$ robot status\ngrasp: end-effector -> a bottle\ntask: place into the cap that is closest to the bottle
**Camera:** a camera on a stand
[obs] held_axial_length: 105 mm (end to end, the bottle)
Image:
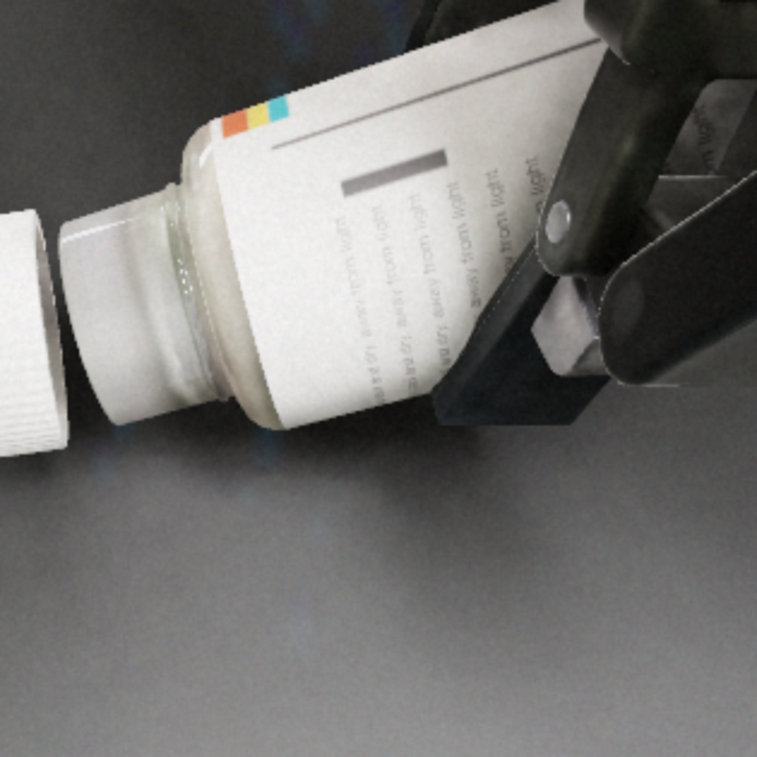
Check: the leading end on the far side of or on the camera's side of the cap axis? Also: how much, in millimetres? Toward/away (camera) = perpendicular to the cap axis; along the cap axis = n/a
Can't tell exactly from this view: somewhere between 13.0 mm to the camera's side and 12.0 mm to the far side. I'd look again from closer, or from another side.
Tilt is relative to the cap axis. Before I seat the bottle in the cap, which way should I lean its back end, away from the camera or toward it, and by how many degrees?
Away from the camera, by 9 degrees.
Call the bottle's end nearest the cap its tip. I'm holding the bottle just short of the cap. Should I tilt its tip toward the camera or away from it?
Toward the camera.
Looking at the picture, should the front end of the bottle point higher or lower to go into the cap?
higher
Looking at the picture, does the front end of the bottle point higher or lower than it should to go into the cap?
lower
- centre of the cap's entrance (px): (51, 330)
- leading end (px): (94, 325)
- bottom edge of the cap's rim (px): (65, 433)
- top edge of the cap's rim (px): (37, 224)
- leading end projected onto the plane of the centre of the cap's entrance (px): (52, 331)
